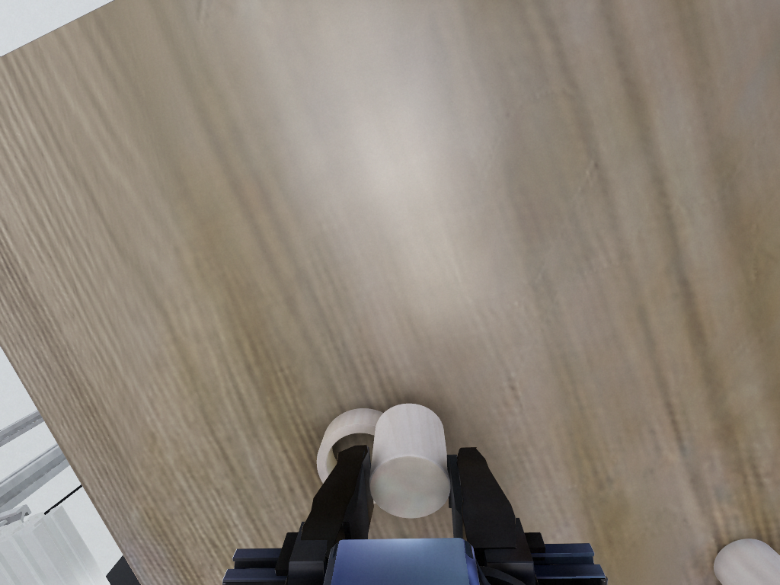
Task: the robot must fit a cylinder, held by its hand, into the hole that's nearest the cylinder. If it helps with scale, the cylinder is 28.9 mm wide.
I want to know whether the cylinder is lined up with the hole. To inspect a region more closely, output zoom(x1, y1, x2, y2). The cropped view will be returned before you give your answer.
zoom(270, 270, 560, 560)
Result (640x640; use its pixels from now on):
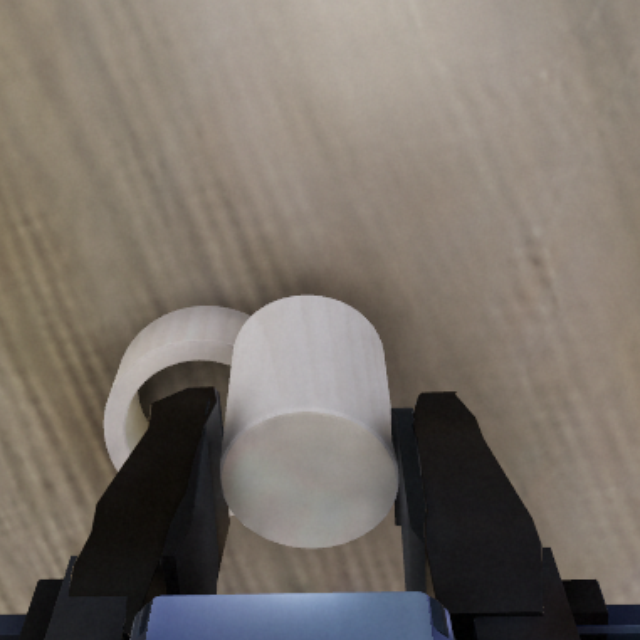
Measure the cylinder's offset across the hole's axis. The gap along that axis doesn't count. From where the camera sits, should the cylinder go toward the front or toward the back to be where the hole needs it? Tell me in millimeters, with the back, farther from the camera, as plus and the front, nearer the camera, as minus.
+22.2 mm
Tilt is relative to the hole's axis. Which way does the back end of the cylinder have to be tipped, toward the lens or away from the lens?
Toward the lens
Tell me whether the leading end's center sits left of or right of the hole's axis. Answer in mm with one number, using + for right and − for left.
19.5
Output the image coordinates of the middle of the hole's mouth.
[202, 432]
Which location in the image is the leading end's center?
[308, 358]
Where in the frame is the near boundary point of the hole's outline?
[208, 361]
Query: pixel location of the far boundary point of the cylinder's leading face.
[301, 419]
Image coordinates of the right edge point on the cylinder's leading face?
[383, 365]
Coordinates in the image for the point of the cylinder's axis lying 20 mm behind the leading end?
[308, 435]
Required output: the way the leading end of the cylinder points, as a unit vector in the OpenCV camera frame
[0.04, -0.33, 0.94]
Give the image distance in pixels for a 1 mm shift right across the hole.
4.9
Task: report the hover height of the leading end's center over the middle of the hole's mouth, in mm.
5.9
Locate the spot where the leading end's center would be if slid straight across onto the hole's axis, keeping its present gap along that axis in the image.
[199, 451]
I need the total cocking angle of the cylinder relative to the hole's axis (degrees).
8
